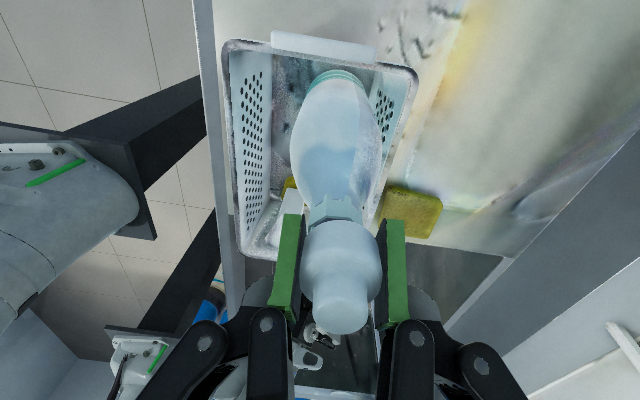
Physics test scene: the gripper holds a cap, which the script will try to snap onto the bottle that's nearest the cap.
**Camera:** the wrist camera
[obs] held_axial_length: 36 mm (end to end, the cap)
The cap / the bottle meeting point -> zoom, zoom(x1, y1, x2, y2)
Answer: zoom(260, 170, 440, 350)
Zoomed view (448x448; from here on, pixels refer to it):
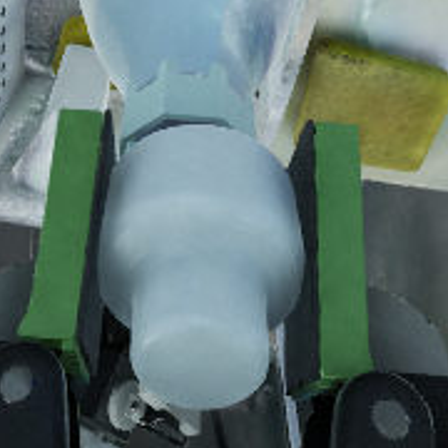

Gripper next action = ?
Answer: Swing the cap's rear end 8 deg away from the camera, pivoting on its leading end. Shift the cap 2.3 mm left and 1.8 mm away from the camera. Then slide it straight on.
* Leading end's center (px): (198, 199)
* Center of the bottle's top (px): (186, 168)
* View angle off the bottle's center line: 45 deg
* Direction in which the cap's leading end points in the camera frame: [0.06, -0.46, 0.88]
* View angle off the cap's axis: 39 deg
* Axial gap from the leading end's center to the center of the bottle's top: 10.1 mm
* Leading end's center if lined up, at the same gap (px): (185, 206)
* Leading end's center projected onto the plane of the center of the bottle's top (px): (197, 161)
